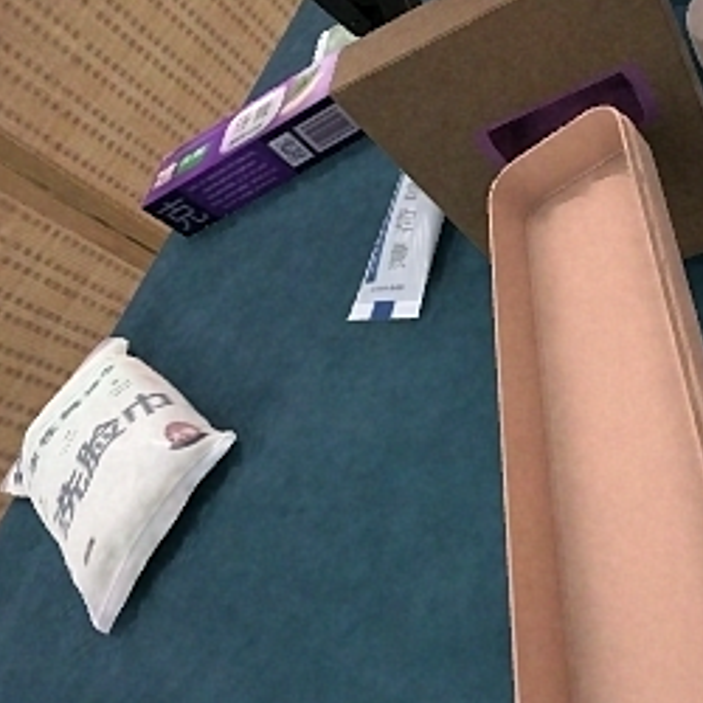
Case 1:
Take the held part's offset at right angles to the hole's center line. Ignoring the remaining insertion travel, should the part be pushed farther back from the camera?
Yes.
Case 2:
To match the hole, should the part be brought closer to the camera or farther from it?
Farther
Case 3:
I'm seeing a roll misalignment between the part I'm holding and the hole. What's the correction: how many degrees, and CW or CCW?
8° CW
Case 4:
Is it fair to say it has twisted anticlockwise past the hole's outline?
Yes
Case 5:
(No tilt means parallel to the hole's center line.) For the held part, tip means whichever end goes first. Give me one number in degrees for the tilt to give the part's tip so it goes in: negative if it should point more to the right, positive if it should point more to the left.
-5°
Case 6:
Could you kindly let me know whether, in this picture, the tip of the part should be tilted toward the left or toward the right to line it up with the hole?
The tip should be tilted toward the right.
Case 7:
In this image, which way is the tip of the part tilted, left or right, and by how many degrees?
Left, 5 degrees
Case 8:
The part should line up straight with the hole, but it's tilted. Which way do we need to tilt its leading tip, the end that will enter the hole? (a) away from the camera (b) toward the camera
b
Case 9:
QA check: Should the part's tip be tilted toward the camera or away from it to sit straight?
The tip should be tilted 2° toward the camera.
